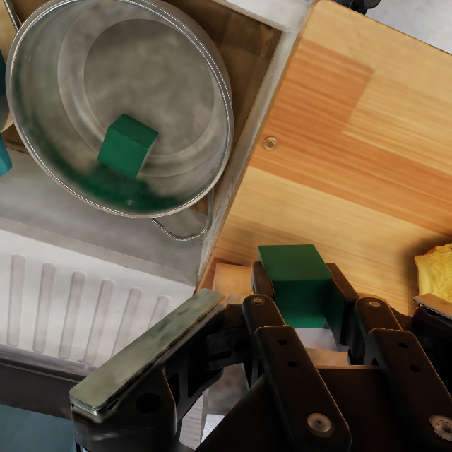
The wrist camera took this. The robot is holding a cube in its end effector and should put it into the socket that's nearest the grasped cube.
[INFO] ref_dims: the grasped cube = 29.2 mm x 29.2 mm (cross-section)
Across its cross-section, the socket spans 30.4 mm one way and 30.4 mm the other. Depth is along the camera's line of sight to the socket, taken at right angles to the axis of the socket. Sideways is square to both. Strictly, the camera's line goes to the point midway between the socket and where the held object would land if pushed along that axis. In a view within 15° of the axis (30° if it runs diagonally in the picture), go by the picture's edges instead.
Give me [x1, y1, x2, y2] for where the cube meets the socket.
[120, 140, 370, 390]
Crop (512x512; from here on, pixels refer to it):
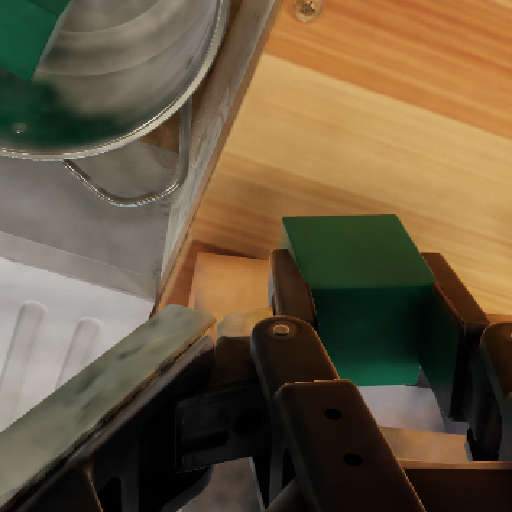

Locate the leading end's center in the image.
[339, 344]

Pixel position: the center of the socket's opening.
[410, 380]

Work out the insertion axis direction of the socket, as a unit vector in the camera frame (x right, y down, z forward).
[-0.15, 0.85, 0.51]

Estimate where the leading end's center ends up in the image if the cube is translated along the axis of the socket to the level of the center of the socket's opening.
[335, 357]

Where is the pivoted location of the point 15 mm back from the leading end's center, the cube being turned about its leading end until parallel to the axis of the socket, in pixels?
[355, 299]

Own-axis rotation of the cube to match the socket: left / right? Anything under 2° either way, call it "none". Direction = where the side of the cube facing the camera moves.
Left

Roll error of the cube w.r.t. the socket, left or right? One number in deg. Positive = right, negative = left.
6.8

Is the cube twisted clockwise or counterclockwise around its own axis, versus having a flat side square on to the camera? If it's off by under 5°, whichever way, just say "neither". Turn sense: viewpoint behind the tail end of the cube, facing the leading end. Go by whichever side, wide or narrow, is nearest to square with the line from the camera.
Counterclockwise
